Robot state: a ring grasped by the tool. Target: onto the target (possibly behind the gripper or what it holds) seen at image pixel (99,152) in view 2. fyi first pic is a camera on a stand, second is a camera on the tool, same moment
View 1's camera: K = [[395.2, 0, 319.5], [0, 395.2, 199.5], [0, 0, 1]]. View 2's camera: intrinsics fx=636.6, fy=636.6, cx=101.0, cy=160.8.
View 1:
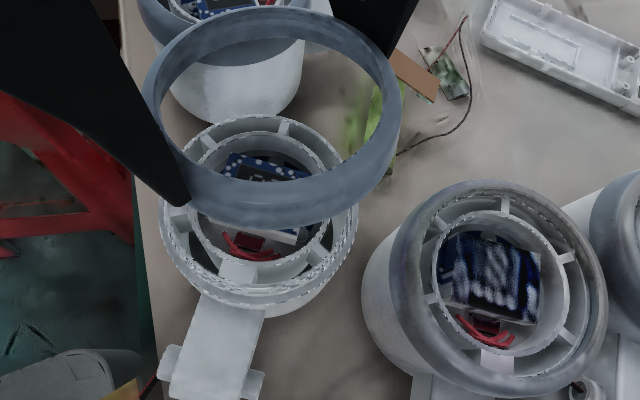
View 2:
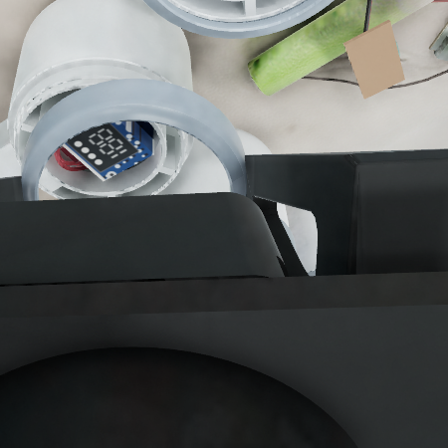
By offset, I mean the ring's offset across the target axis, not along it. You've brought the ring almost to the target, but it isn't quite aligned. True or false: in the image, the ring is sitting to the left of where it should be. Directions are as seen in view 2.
False
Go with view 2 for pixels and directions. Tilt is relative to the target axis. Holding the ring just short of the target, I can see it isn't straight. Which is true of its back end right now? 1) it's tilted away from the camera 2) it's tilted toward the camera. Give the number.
2
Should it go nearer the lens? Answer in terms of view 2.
No
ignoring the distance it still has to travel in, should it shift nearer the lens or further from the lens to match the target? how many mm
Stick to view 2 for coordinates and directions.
further from the lens, 8.9 mm
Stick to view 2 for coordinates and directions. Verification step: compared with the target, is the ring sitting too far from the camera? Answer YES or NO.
NO
